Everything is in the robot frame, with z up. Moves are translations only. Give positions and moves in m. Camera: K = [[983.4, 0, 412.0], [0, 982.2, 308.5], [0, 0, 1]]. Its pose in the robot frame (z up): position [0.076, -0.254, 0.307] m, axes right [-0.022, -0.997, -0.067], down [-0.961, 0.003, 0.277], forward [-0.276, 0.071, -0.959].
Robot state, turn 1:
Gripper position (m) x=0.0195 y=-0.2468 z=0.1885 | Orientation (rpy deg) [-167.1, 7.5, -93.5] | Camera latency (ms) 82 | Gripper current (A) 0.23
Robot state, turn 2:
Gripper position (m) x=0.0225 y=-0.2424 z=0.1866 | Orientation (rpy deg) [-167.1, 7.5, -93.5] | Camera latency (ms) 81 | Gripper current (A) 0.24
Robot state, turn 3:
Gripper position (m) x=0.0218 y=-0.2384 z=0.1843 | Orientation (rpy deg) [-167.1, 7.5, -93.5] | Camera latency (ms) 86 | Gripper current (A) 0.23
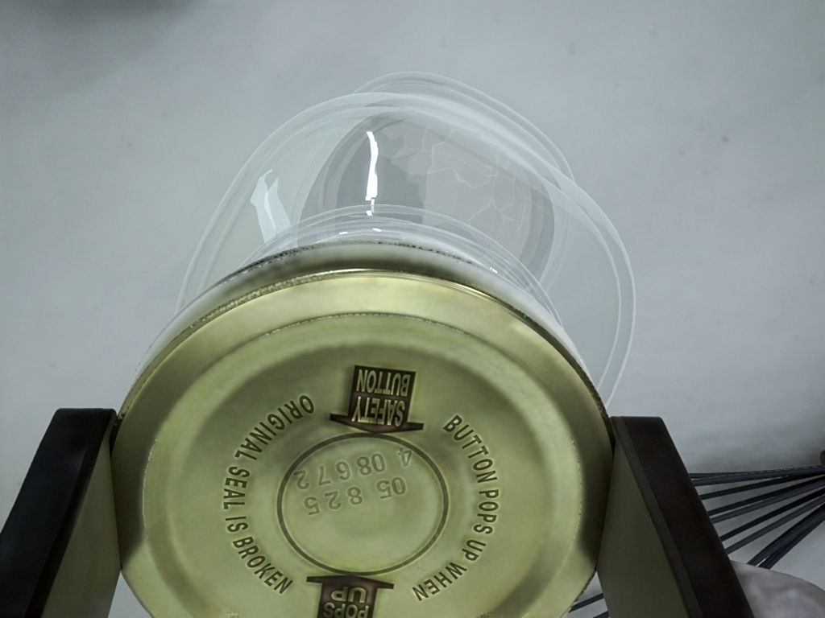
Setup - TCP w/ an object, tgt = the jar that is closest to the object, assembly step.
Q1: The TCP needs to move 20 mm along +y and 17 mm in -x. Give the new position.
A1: x=0.0048 y=-0.2184 z=0.1843

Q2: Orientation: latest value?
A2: [-167.1, 7.5, -93.5]

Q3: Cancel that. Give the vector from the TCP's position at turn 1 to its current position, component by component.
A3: x=0.0023 y=0.0084 z=-0.0042

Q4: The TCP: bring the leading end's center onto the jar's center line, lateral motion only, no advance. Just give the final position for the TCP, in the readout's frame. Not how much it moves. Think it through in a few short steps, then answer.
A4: Now at x=0.0218 y=-0.2384 z=0.1843
Move by x=0.0005 y=-0.0001 z=0.0000
x: 0.0218 + 0.0005 = 0.0223
y: -0.2384 - 0.0001 = -0.2385
z: 0.1843 + 0.0000 = 0.1843
Answer: x=0.0223 y=-0.2385 z=0.1843
